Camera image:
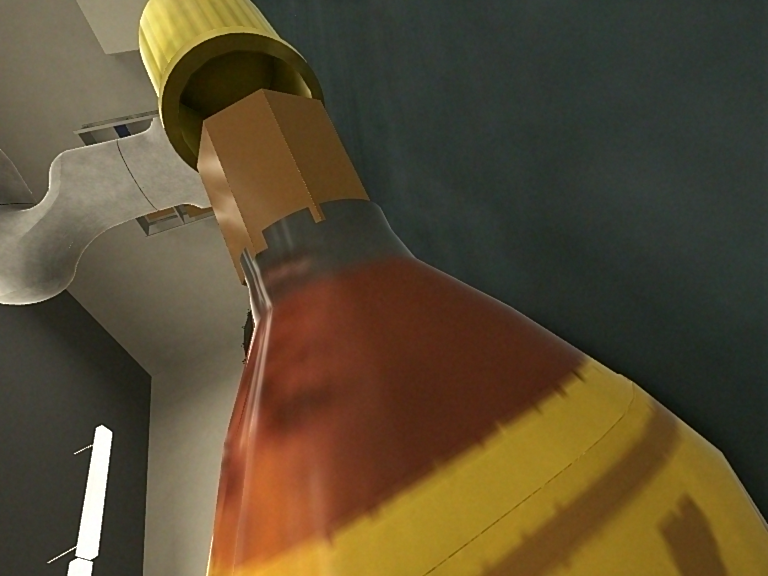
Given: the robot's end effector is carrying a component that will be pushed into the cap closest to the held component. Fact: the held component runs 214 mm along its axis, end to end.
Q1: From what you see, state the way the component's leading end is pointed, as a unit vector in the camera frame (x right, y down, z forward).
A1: [-0.42, -0.89, 0.19]

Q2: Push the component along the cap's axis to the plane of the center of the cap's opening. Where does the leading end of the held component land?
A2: [248, 110]

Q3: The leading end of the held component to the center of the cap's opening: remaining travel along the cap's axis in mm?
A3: 13.0 mm

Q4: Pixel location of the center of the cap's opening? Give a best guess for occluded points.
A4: [253, 124]

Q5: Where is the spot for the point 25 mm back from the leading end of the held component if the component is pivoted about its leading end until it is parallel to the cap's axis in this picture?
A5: [330, 249]

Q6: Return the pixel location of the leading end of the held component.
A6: [271, 150]

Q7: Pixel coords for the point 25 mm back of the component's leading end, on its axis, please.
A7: [322, 266]

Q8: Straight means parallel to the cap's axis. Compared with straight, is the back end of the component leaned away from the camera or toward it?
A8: Away from the camera

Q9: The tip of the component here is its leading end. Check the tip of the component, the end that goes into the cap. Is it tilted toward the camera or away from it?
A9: Toward the camera

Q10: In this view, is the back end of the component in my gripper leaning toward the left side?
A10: Yes

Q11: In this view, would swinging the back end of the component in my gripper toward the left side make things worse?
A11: Yes

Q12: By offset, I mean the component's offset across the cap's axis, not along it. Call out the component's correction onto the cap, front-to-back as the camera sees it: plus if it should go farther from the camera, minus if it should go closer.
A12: +3.2 mm

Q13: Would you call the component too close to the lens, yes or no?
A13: Yes
